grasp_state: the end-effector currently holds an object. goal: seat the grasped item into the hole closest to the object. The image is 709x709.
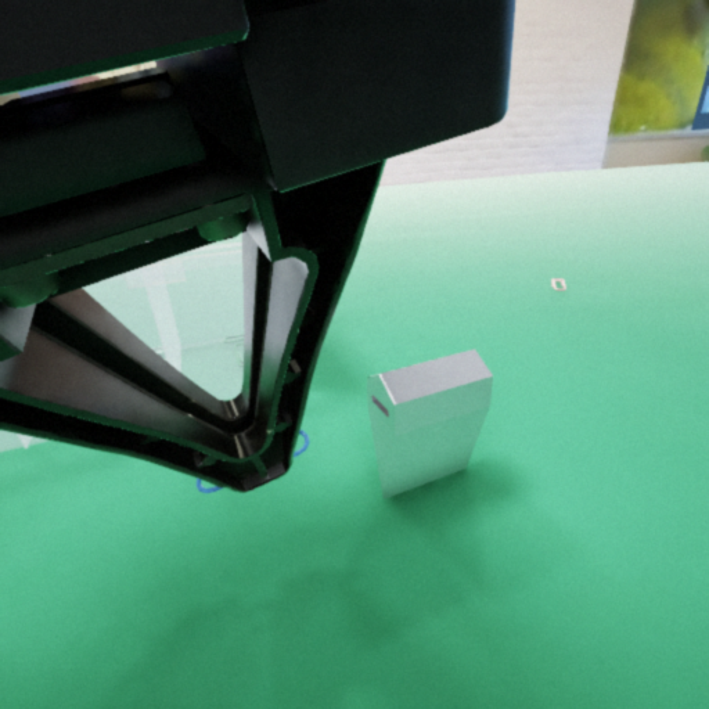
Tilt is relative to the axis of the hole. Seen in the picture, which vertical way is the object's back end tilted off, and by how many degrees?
Down, 6.4°
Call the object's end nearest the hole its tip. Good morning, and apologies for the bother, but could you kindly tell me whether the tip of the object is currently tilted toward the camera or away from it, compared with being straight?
Toward
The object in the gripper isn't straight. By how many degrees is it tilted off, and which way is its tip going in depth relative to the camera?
5.3°, tip toward the camera
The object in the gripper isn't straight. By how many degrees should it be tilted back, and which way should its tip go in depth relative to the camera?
5.3°, tip away from the camera
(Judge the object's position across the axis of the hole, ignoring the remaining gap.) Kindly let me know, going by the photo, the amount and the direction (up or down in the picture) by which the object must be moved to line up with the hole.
Up, 2.3 mm
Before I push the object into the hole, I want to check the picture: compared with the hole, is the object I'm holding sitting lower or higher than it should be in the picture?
lower
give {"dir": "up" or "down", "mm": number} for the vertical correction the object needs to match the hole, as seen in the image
{"dir": "up", "mm": 2.3}
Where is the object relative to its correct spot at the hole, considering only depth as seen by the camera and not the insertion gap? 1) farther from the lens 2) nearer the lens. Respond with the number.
1
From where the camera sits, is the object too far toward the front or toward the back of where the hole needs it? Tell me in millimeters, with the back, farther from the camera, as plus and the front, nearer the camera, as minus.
+3.4 mm
